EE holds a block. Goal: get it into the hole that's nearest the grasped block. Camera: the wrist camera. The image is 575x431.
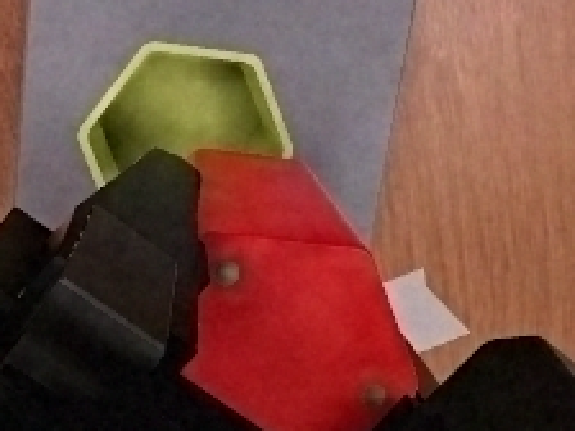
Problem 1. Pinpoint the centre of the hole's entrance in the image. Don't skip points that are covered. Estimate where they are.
(186, 144)

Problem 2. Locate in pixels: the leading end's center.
(233, 246)

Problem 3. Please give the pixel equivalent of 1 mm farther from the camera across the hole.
4.2

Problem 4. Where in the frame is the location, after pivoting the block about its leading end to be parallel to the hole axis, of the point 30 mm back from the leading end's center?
(267, 345)

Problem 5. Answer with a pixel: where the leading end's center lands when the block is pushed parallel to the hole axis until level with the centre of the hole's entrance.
(220, 210)

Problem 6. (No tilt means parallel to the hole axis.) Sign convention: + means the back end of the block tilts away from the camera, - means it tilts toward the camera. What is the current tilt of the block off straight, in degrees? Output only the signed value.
-4

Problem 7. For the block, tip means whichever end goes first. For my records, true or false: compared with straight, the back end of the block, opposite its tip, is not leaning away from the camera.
True

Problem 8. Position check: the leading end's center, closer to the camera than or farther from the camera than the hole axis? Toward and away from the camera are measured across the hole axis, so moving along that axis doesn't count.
Farther

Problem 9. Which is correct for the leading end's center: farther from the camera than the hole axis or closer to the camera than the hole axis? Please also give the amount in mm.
Farther, 18 mm

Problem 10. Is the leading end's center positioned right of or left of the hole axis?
Right

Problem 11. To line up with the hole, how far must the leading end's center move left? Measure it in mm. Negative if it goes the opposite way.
3
